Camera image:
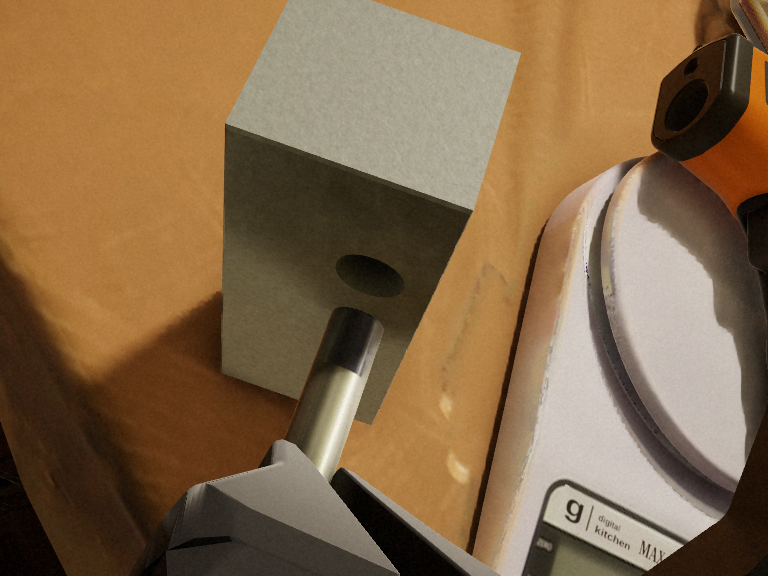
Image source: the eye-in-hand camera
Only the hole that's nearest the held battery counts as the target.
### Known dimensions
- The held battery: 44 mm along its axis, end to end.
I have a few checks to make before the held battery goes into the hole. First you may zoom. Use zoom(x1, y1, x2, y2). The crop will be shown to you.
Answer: zoom(220, 230, 510, 520)
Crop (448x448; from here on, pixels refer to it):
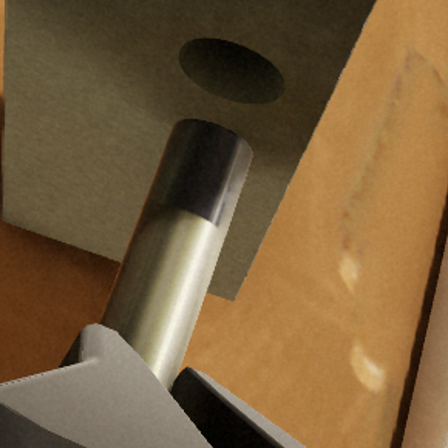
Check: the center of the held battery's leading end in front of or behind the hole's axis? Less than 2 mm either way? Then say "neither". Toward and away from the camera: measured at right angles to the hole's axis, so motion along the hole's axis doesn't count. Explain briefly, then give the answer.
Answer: Leading end at (216, 131), hole at (231, 71)
Gap along the axis ≈ 10.1 mm
Pushed straight in, it lands at (240, 63)
Its miss has a component of 10.8 px toward the viewer
Scale that way ≈ 4.04 px/mm
Offset = 10.8 / 4.04 = 2.7 mm
Final answer: in front
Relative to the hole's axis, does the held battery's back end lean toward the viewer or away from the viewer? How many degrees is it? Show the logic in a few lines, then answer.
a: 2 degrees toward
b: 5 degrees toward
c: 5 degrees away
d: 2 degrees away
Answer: Leading end at (216, 131)
20 mm back along its center line: (163, 281)
If it were straight, that would be at (163, 279)
The difference has a component of 2.4 px away from the viewer
At about 3.19 px/mm, that's 2.4 / 3.19 = 0.8 mm
Its back end leans asin(0.8 / 20) = 2° that way, so its leading end points toward the viewer
Final answer: d
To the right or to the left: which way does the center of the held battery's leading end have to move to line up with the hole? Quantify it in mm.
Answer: 0.7 mm left
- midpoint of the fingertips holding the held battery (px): (120, 395)
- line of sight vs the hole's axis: 60 degrees
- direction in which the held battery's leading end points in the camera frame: [0.29, -0.84, 0.46]
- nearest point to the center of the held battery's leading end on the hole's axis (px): (207, 139)
